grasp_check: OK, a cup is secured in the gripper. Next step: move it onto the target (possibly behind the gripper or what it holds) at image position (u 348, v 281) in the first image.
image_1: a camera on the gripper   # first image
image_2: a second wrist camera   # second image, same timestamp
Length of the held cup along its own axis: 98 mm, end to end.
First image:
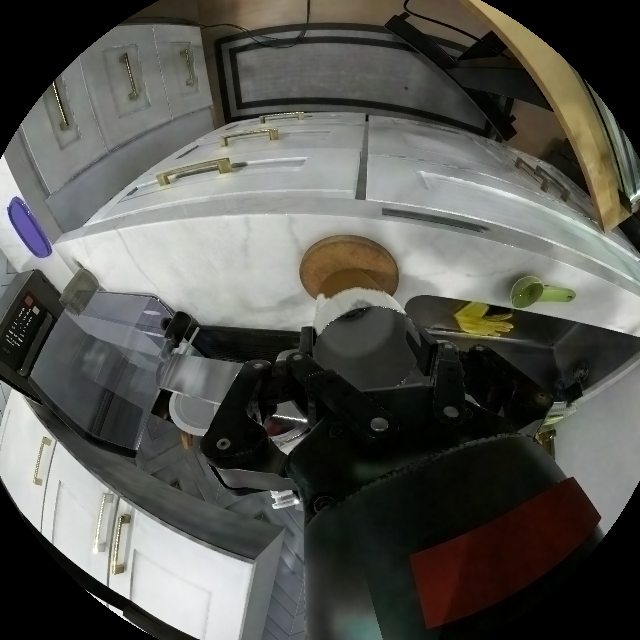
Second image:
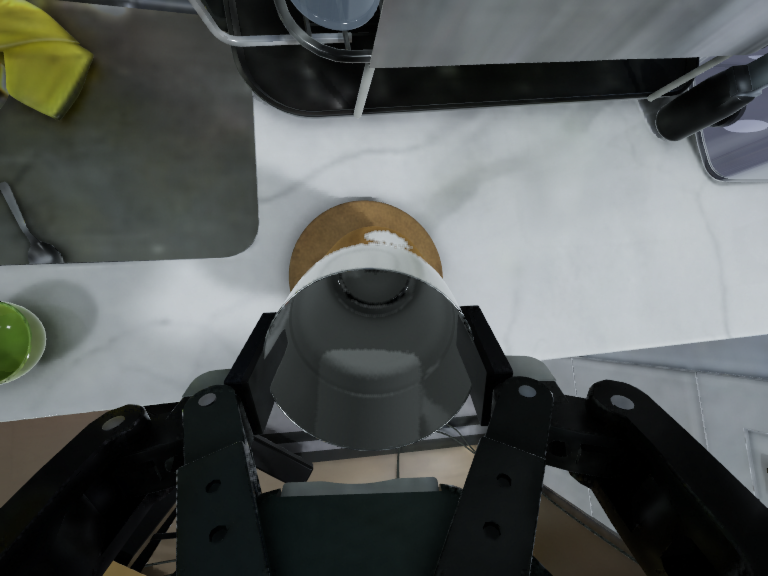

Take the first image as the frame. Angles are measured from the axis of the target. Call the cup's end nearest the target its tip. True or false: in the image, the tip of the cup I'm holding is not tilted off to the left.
False
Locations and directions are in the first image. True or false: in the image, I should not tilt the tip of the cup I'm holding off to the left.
True
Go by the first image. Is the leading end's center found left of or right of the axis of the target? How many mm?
right, 0.1 mm
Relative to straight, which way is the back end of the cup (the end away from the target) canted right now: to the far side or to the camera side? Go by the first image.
Camera side
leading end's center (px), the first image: (346, 295)
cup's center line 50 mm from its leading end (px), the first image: (355, 320)
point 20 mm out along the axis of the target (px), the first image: (346, 296)
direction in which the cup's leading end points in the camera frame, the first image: [-0.04, -0.47, 0.88]
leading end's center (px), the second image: (374, 271)
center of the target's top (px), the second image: (369, 275)
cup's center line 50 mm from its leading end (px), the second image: (373, 306)
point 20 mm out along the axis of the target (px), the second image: (375, 270)
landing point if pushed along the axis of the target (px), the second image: (369, 275)
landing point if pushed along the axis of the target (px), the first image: (348, 281)
